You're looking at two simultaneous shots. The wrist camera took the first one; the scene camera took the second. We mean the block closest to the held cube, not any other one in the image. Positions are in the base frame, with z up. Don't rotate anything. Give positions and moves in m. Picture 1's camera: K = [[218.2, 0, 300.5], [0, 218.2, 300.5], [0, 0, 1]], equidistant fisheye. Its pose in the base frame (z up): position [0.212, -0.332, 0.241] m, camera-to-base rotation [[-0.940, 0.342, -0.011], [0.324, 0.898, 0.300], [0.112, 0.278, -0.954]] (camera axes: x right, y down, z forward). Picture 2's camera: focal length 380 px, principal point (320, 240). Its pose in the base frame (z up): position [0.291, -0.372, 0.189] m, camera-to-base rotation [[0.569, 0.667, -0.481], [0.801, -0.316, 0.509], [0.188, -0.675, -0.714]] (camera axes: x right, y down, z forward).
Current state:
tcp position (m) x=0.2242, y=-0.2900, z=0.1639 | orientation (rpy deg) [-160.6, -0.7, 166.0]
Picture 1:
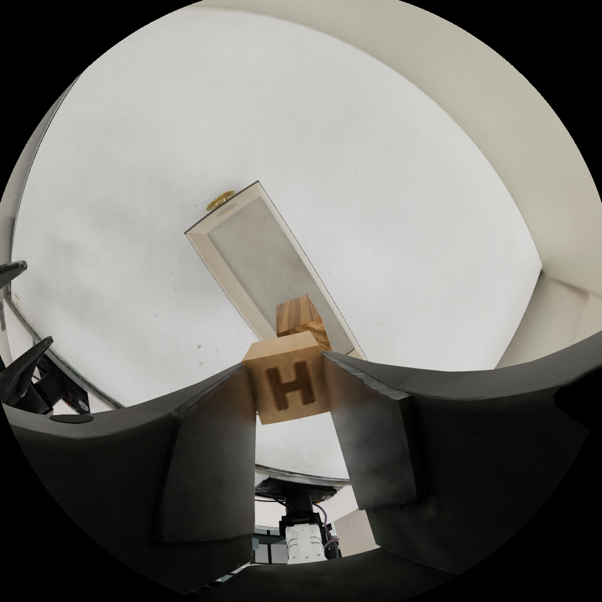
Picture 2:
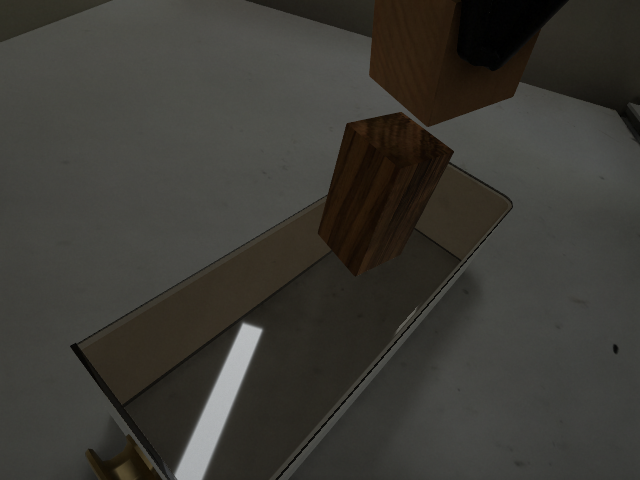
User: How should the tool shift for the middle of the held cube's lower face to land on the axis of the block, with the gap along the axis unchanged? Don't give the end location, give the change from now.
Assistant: x=-0.0114, y=0.0079, z=0.0000
